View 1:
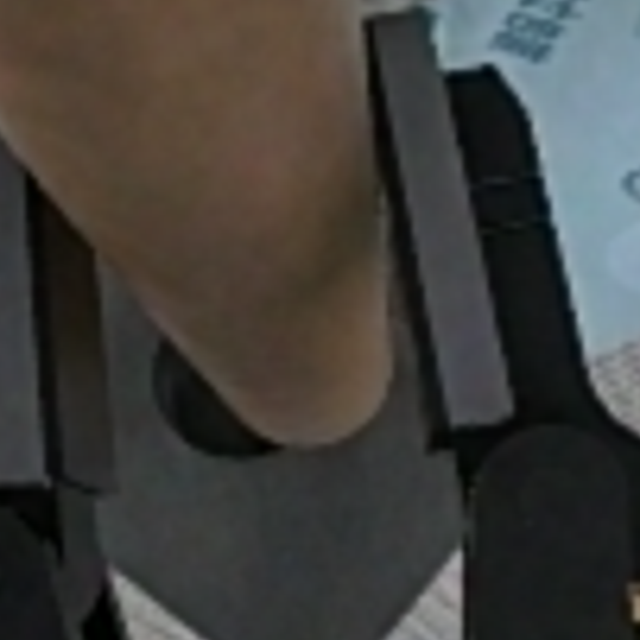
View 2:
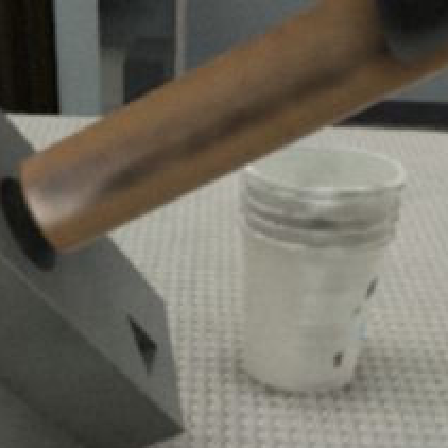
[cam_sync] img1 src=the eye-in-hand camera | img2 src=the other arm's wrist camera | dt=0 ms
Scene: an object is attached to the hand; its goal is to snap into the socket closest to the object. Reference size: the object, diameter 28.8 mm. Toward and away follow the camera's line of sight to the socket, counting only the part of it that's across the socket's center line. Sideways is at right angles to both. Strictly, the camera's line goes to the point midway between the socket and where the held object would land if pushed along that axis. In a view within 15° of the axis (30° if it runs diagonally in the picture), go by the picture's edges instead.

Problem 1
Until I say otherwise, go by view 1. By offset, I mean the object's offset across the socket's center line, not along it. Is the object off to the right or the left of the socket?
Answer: It's off to the right.
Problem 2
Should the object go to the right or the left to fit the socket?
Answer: It should go to the left.
